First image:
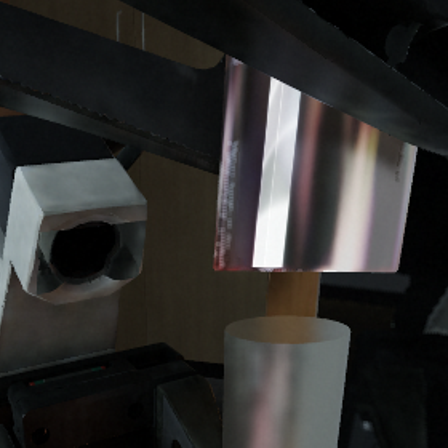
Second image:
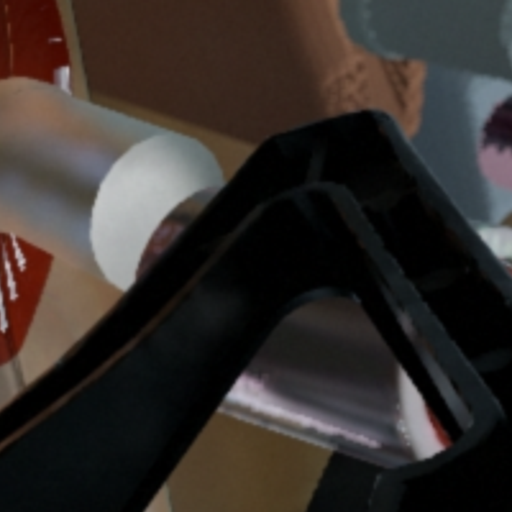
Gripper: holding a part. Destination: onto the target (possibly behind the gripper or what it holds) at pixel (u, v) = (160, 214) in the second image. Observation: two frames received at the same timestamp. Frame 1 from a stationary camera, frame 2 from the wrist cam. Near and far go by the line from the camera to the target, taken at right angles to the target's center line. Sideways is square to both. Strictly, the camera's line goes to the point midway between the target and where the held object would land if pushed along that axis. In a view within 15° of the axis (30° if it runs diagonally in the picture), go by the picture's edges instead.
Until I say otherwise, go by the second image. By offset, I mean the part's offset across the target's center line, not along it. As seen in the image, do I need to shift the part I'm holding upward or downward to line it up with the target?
upward
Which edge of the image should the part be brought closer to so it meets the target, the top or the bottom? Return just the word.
top
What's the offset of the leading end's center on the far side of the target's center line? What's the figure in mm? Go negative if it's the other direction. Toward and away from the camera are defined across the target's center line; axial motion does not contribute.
3.9
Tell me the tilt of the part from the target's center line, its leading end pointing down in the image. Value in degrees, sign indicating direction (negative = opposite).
8
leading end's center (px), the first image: [300, 271]
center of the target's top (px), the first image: [285, 327]
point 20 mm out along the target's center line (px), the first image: [294, 183]
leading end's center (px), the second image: [217, 292]
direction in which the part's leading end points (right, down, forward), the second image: [-0.69, -0.03, 0.72]
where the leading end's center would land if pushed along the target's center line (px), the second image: [166, 267]
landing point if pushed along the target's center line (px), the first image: [295, 338]
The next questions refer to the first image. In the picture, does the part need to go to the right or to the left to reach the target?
It needs to go to the left.
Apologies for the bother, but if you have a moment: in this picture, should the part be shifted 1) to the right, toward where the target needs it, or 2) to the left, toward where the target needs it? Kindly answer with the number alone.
2
